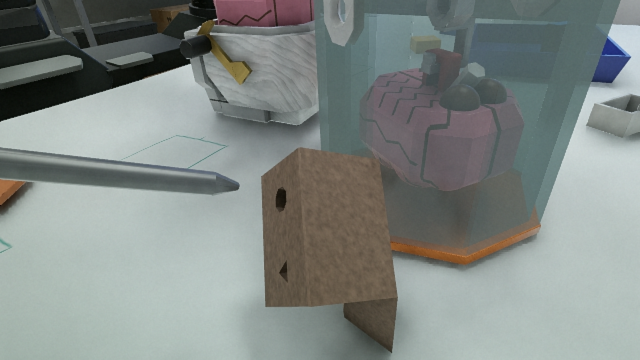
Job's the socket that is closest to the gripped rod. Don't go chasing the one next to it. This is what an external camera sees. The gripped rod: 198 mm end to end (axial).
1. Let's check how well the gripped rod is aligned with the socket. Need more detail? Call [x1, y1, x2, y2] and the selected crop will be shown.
[100, 80, 340, 320]
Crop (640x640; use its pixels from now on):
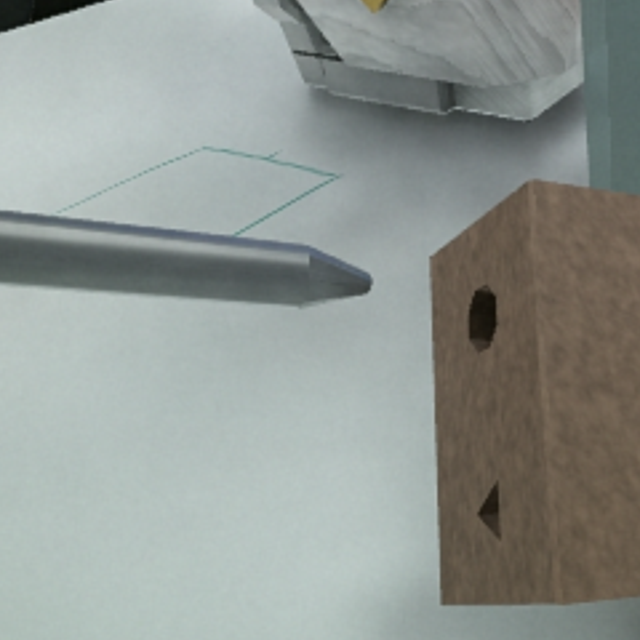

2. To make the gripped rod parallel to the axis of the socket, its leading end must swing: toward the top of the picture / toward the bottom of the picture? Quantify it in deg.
Up, 1°

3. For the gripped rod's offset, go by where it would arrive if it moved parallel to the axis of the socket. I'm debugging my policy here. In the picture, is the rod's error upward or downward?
Upward

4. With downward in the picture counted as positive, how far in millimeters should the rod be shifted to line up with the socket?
+3 mm

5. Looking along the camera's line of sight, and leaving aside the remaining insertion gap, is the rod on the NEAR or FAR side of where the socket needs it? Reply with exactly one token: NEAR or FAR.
FAR

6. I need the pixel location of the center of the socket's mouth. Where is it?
(482, 318)

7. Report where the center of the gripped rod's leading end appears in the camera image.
(370, 283)

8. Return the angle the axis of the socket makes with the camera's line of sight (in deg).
65°

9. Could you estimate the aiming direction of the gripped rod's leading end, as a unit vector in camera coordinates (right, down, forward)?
[0.86, 0.10, 0.50]

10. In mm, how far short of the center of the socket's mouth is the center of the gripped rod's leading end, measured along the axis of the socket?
12 mm

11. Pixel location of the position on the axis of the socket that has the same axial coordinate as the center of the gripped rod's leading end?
(373, 311)

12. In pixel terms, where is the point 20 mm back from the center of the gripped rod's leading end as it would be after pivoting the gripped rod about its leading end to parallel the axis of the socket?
(157, 266)

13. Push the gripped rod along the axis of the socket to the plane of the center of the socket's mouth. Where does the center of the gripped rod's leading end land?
(476, 292)

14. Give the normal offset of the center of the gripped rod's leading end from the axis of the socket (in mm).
3 mm
